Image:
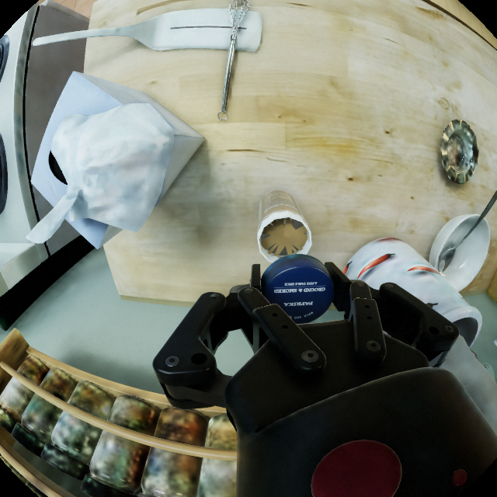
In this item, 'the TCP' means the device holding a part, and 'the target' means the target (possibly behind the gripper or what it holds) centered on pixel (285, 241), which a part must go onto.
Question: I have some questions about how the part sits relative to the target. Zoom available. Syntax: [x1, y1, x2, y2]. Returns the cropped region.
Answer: [230, 200, 400, 370]
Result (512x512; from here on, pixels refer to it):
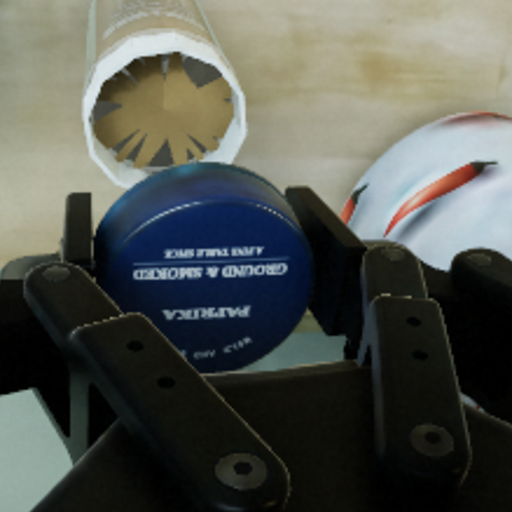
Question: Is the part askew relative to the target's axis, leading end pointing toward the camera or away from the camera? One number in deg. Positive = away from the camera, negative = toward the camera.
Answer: 1
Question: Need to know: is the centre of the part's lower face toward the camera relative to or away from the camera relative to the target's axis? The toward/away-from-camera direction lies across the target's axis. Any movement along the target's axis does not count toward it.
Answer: away
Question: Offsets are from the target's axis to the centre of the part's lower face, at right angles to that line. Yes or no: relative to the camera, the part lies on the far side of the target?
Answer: Yes
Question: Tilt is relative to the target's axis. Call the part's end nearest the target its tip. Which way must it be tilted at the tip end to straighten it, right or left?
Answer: right
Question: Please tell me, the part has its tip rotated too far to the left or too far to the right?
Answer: Too far to the left.
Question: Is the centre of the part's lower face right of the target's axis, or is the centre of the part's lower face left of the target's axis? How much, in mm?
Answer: right, 0.2 mm
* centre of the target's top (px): (166, 125)
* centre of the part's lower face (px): (196, 258)
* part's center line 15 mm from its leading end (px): (207, 296)
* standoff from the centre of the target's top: 36.4 mm
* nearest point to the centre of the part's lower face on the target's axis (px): (181, 193)
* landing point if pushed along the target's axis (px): (180, 183)
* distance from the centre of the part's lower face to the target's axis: 18.8 mm
